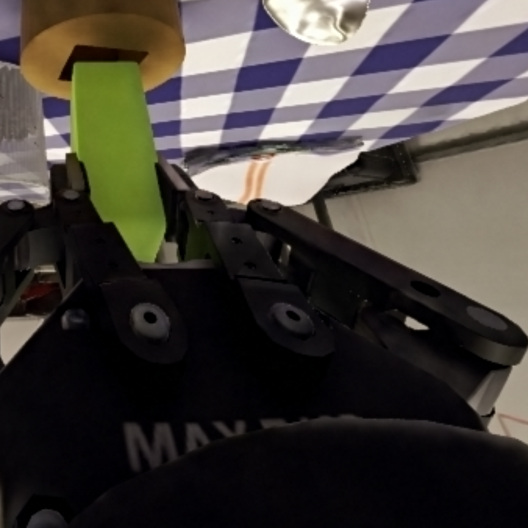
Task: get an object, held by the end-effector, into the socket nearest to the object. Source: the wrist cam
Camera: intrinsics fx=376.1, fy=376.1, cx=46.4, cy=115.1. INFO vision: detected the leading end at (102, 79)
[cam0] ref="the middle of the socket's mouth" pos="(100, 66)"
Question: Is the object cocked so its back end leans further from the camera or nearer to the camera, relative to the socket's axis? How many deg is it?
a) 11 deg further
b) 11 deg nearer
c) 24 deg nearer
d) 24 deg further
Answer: b

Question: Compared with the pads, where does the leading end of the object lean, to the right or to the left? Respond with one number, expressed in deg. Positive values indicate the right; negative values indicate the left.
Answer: 0

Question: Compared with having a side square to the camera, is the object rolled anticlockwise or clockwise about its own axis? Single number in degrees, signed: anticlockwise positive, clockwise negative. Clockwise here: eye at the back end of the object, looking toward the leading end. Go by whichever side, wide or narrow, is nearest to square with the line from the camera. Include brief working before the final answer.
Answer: Across its leading end, its midline runs from (72, 79) to (131, 79)
Square to the camera, that would run from (73, 83) to (131, 75)
So it's rolled about 12° clockwise
=> -12

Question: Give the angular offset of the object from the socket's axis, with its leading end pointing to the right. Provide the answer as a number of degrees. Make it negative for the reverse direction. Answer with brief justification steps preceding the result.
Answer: Leading end at (102, 79)
50 mm back along its center line: (111, 163)
If it were straight, that would be at (108, 171)
The difference has a component of 3.5 px to the right
At about 2.19 px/mm, that's 3.5 / 2.19 = 1.6 mm
Its back end leans asin(1.6 / 50) = 2° that way, so its leading end points to the left
=> -2

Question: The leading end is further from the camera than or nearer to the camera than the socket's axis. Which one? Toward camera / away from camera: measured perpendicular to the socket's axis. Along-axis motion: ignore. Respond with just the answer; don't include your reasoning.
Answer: further

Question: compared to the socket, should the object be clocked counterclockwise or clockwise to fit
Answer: clockwise

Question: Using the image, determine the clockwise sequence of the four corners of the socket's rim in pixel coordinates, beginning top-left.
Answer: (74, 43), (149, 52), (122, 86), (57, 80)

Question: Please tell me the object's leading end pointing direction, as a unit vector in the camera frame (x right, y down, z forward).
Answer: [0.00, -0.82, 0.58]

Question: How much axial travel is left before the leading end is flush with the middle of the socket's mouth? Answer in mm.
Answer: 3.3 mm

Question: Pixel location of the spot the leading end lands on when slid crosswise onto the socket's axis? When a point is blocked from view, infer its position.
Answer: (101, 72)

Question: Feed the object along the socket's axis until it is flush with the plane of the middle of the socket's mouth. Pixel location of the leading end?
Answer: (101, 73)

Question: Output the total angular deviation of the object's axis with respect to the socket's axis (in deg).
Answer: 11 deg
